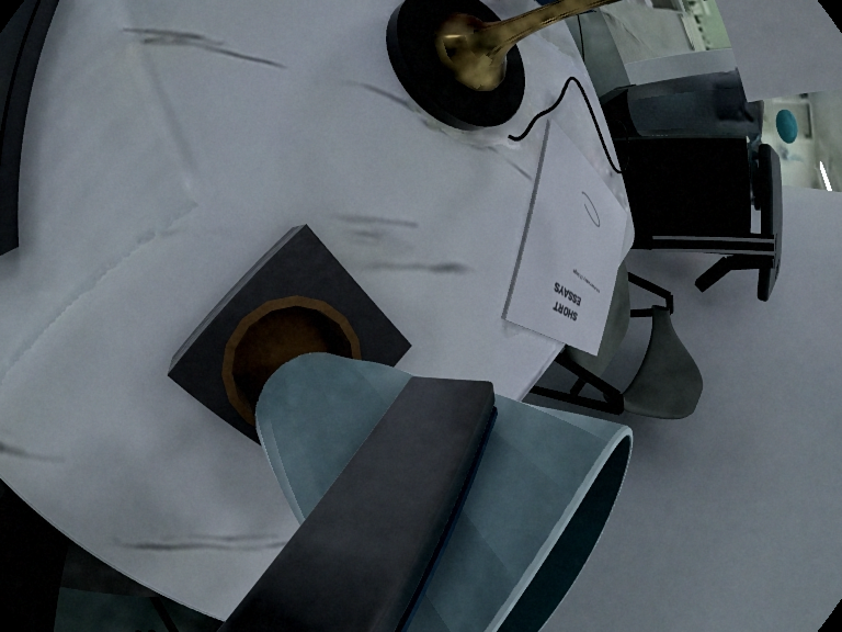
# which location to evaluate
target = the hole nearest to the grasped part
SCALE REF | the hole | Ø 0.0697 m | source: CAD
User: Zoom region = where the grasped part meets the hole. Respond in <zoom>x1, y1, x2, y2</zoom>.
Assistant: <zoom>110, 162, 580, 632</zoom>
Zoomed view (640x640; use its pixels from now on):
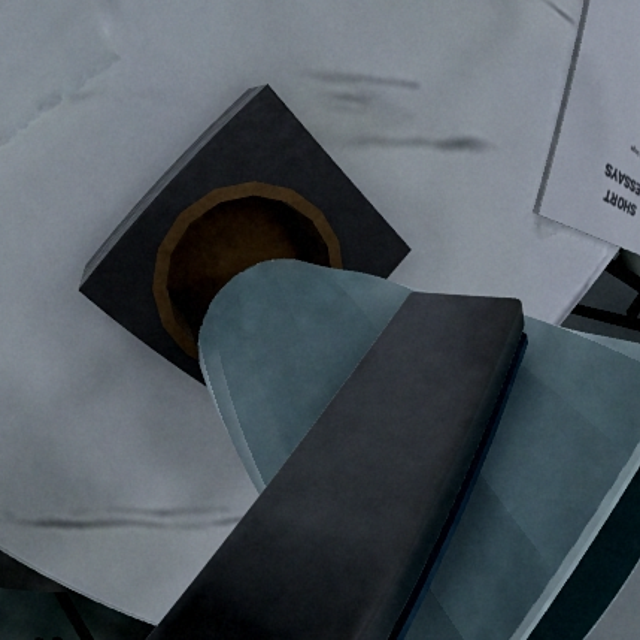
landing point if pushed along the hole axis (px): (254, 308)
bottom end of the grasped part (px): (276, 339)
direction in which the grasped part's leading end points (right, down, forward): [-0.69, -0.16, 0.71]
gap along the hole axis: 30.1 mm
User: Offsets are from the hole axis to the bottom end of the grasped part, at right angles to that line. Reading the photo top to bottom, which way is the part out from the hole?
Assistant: Toward the bottom
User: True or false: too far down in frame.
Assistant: True
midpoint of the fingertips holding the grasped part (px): (498, 464)
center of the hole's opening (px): (252, 282)
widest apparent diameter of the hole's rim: 171 px
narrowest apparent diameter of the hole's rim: 159 px
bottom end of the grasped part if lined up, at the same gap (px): (274, 310)
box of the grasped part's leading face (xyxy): [197, 258, 344, 412]
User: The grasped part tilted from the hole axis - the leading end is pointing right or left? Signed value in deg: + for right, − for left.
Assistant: -10
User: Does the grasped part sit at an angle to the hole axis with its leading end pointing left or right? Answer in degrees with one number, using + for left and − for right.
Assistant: 10
